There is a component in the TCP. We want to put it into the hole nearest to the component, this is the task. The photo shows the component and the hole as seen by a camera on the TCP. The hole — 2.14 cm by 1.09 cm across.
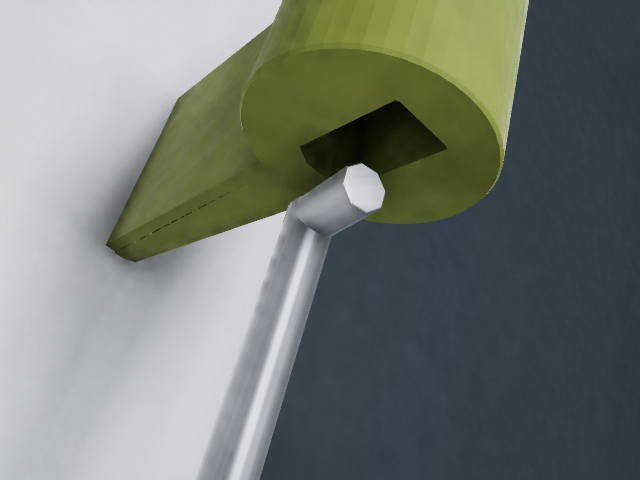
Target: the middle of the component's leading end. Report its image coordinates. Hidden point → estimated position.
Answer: [335, 189]

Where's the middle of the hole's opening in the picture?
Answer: [365, 149]

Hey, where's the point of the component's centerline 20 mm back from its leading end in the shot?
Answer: [299, 308]

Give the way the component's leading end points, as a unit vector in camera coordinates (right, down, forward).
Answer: [0.26, -0.83, 0.49]

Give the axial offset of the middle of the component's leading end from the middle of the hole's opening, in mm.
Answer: 4.3

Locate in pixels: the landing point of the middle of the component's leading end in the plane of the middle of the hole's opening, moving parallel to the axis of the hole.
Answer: [342, 166]

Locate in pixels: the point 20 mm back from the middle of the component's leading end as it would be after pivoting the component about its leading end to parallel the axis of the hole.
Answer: [298, 308]

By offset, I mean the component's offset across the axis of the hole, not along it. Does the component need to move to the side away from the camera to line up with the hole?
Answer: No

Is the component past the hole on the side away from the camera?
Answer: Yes

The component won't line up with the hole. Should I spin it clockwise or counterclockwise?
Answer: Spin it 10° clockwise.

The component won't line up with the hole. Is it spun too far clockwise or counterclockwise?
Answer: It's spun 10° too far counterclockwise.

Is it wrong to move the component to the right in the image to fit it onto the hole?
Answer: No

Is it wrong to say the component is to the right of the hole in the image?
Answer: Yes

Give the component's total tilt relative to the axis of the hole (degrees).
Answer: 0
